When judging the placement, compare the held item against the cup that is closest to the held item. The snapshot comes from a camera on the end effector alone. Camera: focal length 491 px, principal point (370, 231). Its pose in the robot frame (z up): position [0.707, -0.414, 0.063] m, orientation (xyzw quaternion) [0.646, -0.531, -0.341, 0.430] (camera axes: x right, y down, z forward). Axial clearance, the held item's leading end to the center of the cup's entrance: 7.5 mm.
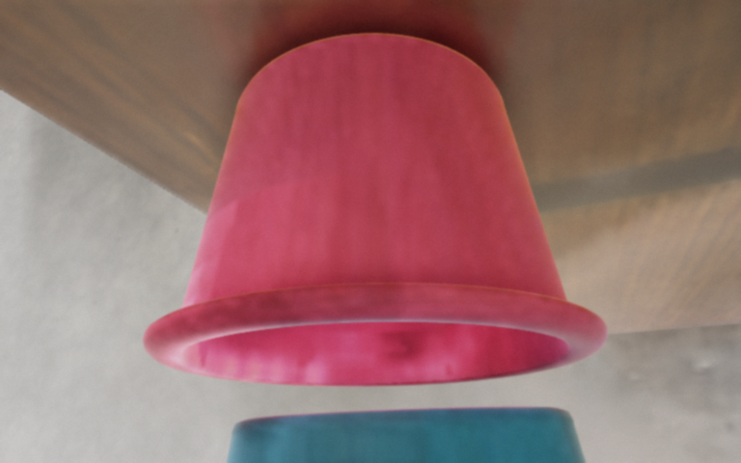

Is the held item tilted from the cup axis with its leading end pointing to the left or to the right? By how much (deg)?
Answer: 1 deg left
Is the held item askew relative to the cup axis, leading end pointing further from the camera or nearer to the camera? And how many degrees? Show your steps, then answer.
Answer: If it were straight, the held item would be seen about 87° from end-on
It's seen about 88° from end-on
Its rear end leans 88 - 87 = 1° further from the camera, so its leading end points nearer to the camera
=> 1 deg nearer
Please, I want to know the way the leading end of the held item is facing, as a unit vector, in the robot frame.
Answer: [0.01, 0.02, -1.00]
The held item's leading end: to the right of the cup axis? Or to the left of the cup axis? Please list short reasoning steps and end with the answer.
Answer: Leading end at (399, 415), cup at (375, 364)
Gap along the axis ≈ 7.5 mm
Pushed straight in, it lands at (397, 371)
Its miss has a component of 22.6 px to the right
Scale that way ≈ 5.77 px/mm
Offset = 22.6 / 5.77 = 3.9 mm
=> Right
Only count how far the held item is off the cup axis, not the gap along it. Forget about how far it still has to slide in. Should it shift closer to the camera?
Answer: Yes
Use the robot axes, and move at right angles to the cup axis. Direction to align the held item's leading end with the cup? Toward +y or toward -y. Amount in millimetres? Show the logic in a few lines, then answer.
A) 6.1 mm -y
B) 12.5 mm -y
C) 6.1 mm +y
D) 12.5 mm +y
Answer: Move to the right ≈ -3.9 mm, along [0.24, -0.97, 0.00]
Move further from the camera ≈ -9.5 mm, along [-0.97, -0.24, 0.00]
y: -3.9 × -0.97 + -9.5 × -0.24 = 6.1 mm
=> C
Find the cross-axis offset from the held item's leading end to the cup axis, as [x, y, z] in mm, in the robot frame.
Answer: [8.3, 6.1, 0.0]
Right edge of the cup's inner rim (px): (560, 360)
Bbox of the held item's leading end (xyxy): [233, 405, 570, 422]
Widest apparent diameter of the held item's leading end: 337 px
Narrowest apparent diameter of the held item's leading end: 13 px
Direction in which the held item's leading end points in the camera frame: [-0.03, -0.92, 0.38]
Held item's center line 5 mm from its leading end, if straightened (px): (400, 447)
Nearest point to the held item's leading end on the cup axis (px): (376, 413)
